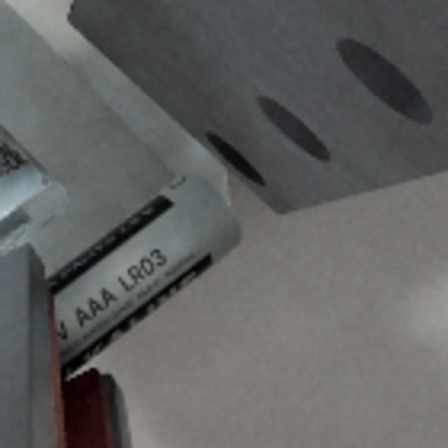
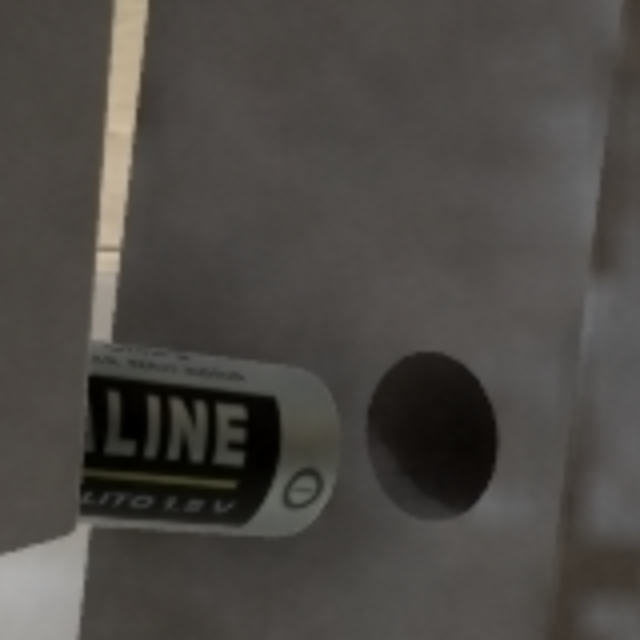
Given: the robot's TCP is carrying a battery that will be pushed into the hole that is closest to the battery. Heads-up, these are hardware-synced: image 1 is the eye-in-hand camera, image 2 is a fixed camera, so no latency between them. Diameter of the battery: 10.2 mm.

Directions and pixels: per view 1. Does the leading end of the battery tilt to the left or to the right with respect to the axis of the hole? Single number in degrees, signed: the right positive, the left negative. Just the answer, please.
10
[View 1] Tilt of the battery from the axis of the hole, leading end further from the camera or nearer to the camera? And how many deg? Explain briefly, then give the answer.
If it were straight, the battery would be seen about 82° from end-on
It's seen about 73° from end-on
Its back end leans 82 - 73 = 9° nearer to the camera, so its leading end points further from the camera
So: 9 deg further
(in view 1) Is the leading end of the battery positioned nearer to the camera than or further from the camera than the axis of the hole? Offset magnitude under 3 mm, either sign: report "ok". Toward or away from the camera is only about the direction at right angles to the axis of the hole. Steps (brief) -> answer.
View 1: leading end at (216, 205), hole at (293, 128)
View 2: leading end at (293, 452), hole at (430, 436)
Let g be the gap along the axis, d the offset away from view 1's camera, and s the offset to the right in view 1
s ≈ -0.7 mm
In view 1 it looks 12.0 mm out along the axis: 0.98 g + 0.21 d = 12.0
In view 2 it looks -0.3 mm across the axis (down is positive): 0.97 d + 0.24 s = -0.3
Solving: g = 12.3 mm, d = -0.1 mm
So: ok
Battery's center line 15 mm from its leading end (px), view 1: (113, 284)
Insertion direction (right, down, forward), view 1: [0.67, -0.74, 0.04]
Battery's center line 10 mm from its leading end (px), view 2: (155, 438)
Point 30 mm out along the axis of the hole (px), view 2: (77, 488)
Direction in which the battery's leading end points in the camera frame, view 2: [0.69, 0.18, 0.70]
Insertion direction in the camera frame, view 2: [0.56, 0.02, 0.83]
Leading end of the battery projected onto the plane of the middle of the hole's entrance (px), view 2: (422, 433)
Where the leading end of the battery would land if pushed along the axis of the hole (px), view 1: (289, 124)
